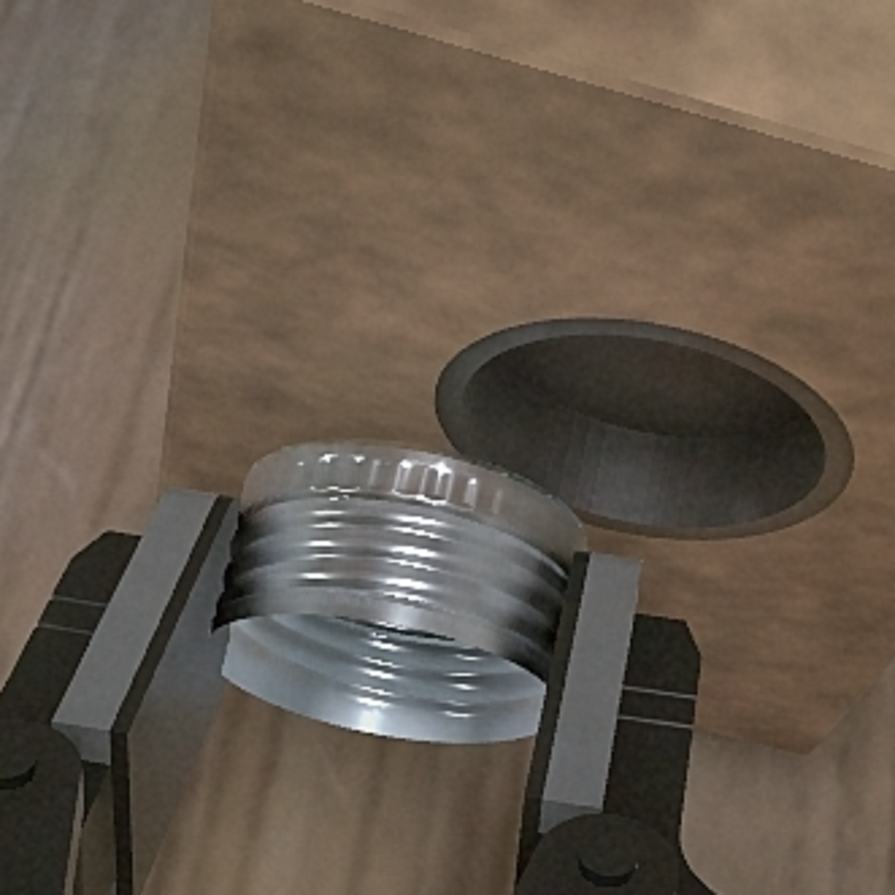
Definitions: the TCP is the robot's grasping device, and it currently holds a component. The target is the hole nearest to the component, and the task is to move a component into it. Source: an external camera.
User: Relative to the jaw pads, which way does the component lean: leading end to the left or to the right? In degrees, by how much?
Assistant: 0°
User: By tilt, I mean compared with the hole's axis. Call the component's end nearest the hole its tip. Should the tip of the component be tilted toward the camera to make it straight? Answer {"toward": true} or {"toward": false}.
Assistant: {"toward": false}
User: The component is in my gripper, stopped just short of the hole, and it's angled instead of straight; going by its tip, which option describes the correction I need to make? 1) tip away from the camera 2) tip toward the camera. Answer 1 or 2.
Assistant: 1
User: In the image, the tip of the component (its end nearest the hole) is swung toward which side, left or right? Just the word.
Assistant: left
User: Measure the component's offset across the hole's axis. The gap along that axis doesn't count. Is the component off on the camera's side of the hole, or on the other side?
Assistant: the other side
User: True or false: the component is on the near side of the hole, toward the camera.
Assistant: False
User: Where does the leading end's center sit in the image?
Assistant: (418, 511)
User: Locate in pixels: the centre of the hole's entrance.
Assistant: (642, 437)
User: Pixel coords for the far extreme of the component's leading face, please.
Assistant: (411, 572)
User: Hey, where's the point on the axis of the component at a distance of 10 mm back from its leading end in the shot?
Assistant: (399, 602)
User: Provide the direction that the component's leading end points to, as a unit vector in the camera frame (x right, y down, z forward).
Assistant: [0.14, -0.90, 0.40]
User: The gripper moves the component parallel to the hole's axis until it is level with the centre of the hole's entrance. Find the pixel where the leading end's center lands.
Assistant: (432, 449)
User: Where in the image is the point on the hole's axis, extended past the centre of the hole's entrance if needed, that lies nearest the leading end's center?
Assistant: (630, 501)
